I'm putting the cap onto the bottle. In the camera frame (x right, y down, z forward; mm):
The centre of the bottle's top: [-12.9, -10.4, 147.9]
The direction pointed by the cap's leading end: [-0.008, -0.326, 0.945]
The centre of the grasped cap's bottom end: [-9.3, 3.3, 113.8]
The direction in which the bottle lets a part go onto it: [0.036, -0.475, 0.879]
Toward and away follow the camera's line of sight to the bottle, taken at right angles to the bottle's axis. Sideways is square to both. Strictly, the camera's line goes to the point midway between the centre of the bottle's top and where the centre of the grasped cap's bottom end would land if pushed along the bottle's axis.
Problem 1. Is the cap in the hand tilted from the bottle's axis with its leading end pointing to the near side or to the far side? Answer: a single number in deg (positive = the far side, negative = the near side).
+10
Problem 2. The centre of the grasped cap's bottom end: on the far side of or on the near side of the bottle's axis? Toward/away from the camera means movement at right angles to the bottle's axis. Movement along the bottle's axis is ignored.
Near side
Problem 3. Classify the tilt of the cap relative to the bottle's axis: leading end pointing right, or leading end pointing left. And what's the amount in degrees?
0 deg
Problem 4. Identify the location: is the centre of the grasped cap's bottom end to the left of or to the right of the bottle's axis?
Right
